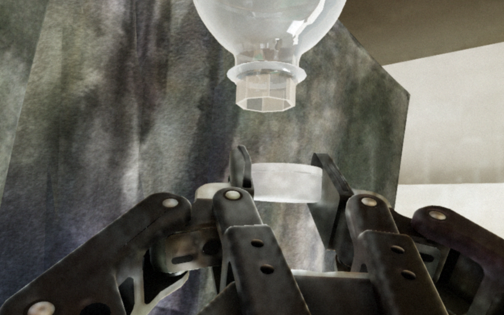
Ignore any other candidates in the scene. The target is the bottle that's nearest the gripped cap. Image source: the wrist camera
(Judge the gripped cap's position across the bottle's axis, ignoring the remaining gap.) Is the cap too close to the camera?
Yes.
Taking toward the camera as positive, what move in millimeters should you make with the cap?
-5.7 mm
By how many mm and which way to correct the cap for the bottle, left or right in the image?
7.5 mm left
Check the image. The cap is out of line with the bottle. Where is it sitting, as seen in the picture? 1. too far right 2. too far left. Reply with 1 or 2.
1
